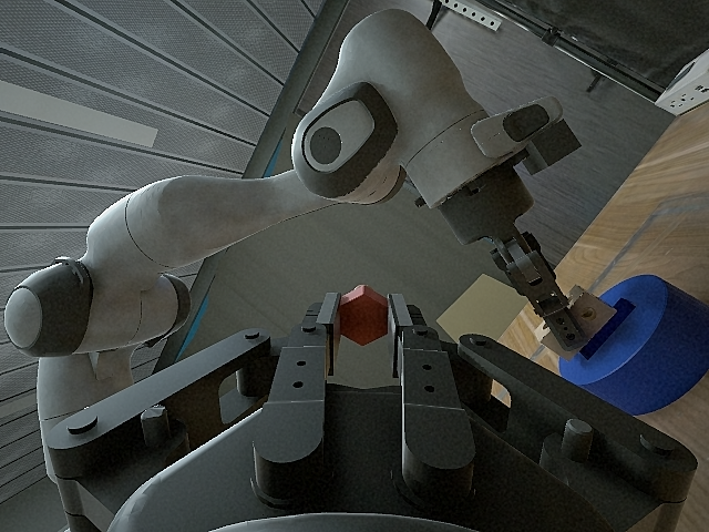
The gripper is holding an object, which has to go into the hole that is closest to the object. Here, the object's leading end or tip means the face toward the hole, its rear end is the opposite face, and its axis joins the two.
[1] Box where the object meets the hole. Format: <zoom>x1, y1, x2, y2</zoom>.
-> <zoom>530, 260, 680, 410</zoom>
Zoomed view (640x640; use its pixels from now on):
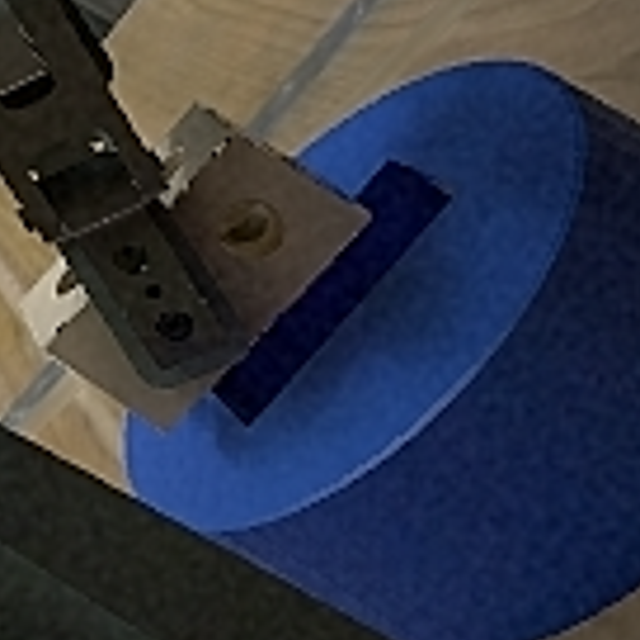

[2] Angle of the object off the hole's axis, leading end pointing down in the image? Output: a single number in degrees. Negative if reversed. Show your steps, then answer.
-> Leading end at [246, 305]
10 mm back along its center line: [203, 277]
If it were straight, that would be at [203, 277]
The difference has a component of 0.1 px up in the image
At about 4.73 px/mm, that's 0.1 / 4.73 = 0.0 mm
Its rear end leans asin(0.0 / 10) = 0° that way
Answer: 0

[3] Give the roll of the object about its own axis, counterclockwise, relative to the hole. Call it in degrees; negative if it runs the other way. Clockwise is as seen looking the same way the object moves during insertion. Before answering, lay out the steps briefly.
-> Across its leading end, its midline runs from [150, 407] to [348, 196]
Matched to the hole, that would run from [153, 411] to [343, 192]
So it's rolled about 5° clockwise
Answer: -5

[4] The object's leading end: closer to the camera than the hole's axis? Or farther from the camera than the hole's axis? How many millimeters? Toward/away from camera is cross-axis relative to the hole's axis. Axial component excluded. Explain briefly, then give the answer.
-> Leading end at [246, 305], hole at [320, 290]
Gap along the axis ≈ 11.7 mm
Pushed straight in, it lands at [297, 337]
Its miss has a component of 14.0 px closer to the camera
Scale that way ≈ 2.31 px/mm
Offset = 14.0 / 2.31 = 6.1 mm
Answer: closer, 6.1 mm

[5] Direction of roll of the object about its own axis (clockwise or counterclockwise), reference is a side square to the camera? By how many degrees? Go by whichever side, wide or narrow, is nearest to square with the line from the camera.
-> clockwise, 8 deg

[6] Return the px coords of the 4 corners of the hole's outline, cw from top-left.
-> [388, 158], [461, 187], [248, 428], [197, 378]

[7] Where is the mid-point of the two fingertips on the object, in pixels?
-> [161, 308]

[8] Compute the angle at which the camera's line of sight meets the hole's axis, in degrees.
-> 66 deg

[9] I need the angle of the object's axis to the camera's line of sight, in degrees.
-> 67 deg

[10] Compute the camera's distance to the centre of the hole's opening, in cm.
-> 39.1 cm

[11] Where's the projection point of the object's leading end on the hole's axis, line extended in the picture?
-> [269, 258]
